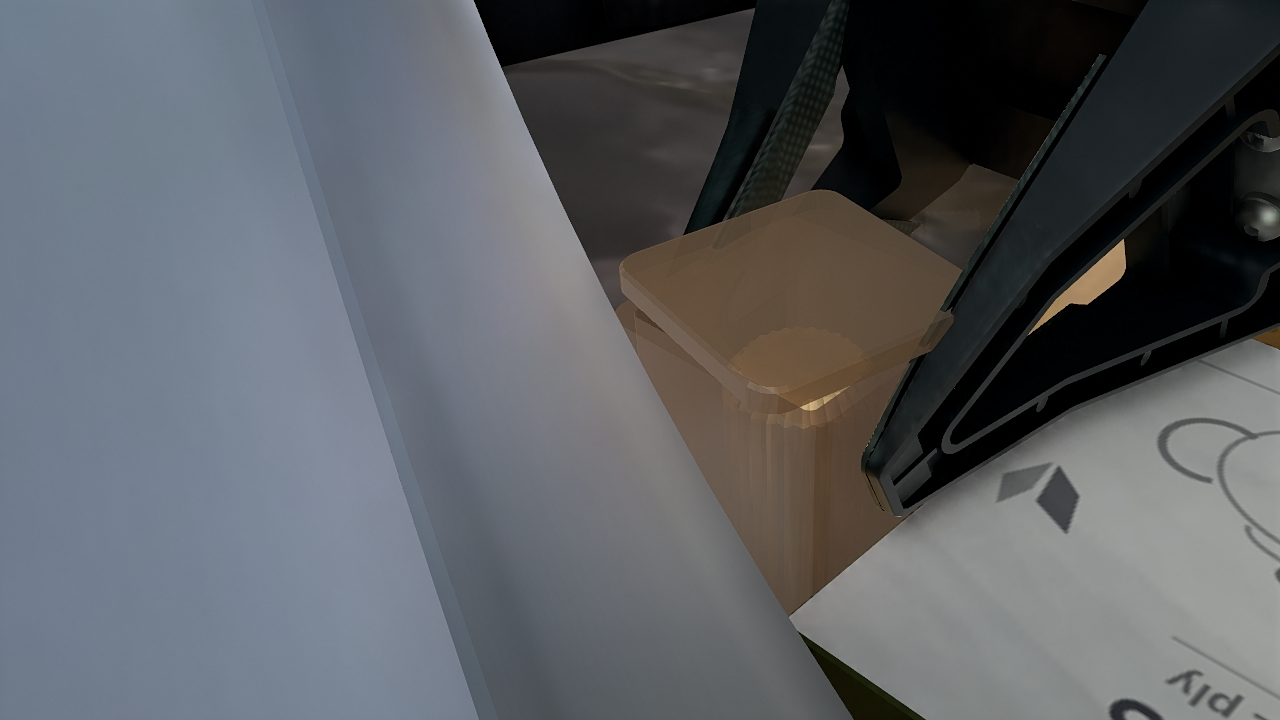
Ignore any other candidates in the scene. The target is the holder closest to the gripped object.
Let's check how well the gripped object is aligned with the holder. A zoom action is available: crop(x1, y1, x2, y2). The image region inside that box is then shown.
crop(470, 0, 1170, 700)
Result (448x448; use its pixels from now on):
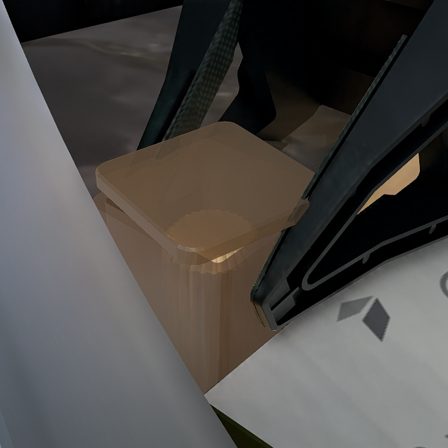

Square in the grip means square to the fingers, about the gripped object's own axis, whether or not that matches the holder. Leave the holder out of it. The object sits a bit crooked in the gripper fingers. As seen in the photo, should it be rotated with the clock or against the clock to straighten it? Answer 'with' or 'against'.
against

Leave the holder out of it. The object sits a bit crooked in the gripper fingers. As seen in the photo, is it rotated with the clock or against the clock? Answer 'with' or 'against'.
with

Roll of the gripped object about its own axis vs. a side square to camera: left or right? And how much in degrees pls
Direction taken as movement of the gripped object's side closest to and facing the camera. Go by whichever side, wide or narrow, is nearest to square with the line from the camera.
right, 36 deg

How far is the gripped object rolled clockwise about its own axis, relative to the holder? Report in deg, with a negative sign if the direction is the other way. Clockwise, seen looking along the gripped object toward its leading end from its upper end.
13

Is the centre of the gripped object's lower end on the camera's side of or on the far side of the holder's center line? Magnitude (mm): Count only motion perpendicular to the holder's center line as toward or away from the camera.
camera's side, 0.7 mm

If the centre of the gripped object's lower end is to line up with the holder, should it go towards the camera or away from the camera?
away
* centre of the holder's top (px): (209, 196)
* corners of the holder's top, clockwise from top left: (83, 201), (201, 133), (338, 192), (219, 278)
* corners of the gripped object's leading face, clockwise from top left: (89, 180), (227, 130), (342, 204), (188, 271)
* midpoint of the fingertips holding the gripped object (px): (195, 261)
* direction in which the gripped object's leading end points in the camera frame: [0.07, 0.80, 0.59]
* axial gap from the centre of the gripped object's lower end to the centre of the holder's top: 1.8 mm
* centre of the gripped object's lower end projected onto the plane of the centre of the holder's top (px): (210, 198)
